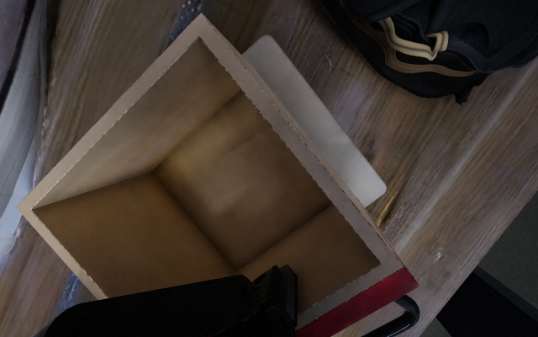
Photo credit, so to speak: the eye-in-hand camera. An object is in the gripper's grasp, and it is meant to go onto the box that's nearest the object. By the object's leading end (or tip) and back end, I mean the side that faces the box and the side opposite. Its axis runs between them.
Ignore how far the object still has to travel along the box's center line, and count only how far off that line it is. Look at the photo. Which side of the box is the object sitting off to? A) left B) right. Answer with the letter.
A
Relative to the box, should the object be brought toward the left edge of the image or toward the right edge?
It should be brought toward the right edge.
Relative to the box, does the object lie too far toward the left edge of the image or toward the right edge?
It lies too far toward the left edge.
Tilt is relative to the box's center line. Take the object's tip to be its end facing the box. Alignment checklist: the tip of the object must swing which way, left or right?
left
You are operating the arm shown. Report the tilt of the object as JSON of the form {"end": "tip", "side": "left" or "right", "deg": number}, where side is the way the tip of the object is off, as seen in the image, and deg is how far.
{"end": "tip", "side": "right", "deg": 7}
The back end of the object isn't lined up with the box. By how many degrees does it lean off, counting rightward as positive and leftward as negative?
-7°
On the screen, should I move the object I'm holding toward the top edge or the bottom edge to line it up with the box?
top
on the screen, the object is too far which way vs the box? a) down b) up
a
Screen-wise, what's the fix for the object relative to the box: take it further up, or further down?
Take it further up on the screen.
